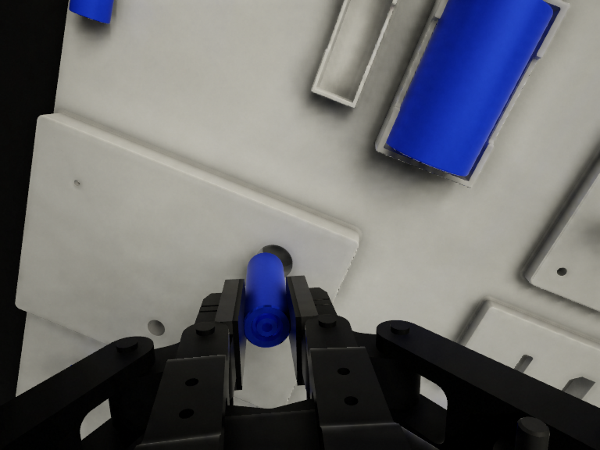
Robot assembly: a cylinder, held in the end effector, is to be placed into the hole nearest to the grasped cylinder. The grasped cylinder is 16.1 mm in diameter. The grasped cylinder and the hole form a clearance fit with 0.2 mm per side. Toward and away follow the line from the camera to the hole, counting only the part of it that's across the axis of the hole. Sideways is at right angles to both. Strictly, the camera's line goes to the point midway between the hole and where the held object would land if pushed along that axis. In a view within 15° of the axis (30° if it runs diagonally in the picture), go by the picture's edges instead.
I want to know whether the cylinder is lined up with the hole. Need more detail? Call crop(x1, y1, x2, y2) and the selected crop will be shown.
crop(180, 220, 310, 350)
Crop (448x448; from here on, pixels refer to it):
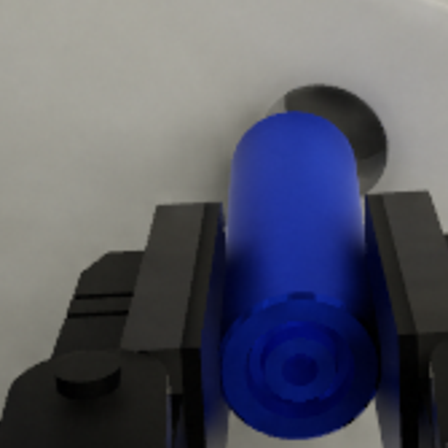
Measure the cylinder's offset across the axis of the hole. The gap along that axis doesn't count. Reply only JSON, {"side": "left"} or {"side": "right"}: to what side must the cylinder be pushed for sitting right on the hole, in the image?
{"side": "right"}
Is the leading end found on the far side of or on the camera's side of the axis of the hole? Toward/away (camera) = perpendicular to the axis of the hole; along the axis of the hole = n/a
Far side
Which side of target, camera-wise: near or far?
Far.
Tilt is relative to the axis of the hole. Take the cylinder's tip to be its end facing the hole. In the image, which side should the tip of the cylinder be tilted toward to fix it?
Right
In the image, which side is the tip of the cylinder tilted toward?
Left
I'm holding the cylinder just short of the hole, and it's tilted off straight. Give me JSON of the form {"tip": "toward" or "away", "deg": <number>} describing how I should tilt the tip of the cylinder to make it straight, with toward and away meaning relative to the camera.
{"tip": "toward", "deg": 8}
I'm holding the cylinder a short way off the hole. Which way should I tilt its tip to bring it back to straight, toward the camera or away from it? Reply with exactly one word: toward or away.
toward
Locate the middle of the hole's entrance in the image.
(323, 146)
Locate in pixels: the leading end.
(293, 168)
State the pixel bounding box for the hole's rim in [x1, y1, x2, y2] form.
[261, 85, 386, 204]
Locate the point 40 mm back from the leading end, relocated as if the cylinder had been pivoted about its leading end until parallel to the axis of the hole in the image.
(205, 334)
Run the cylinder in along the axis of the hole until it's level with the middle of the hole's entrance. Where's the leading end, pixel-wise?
(298, 159)
